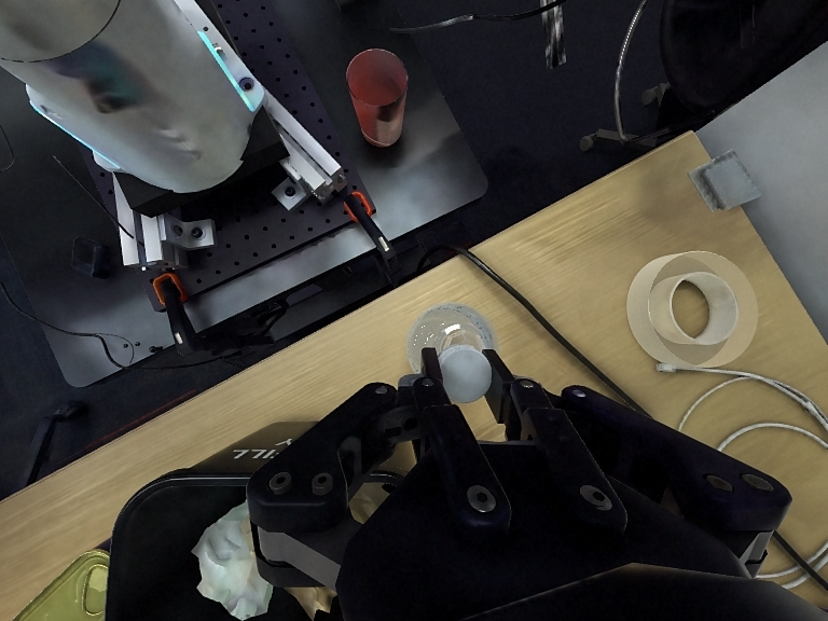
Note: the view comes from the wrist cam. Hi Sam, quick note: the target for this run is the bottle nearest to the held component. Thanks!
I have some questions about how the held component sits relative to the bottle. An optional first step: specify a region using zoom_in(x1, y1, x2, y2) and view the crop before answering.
zoom_in(410, 310, 560, 460)
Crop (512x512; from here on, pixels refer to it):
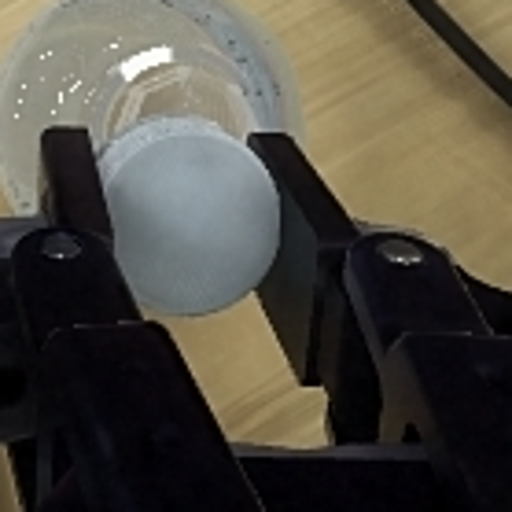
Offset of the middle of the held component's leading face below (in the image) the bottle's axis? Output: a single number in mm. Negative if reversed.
+9.8
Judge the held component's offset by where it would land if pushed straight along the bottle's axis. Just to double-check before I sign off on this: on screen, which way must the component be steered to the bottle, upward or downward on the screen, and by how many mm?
Upward, 9.8 mm
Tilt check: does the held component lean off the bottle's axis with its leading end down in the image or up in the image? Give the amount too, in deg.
up, 4°
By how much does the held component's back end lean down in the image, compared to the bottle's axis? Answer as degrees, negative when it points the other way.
+4
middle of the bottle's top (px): (191, 138)
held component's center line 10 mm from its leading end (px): (185, 219)
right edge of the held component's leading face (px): (265, 205)
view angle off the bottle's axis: 12°
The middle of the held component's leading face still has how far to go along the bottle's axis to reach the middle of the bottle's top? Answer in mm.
Can't tell exactly from nearly end-on: probably 0 to 16 mm. A side view would help.
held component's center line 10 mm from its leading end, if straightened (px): (185, 214)
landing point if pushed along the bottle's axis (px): (162, 200)
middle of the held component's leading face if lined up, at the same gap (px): (202, 141)
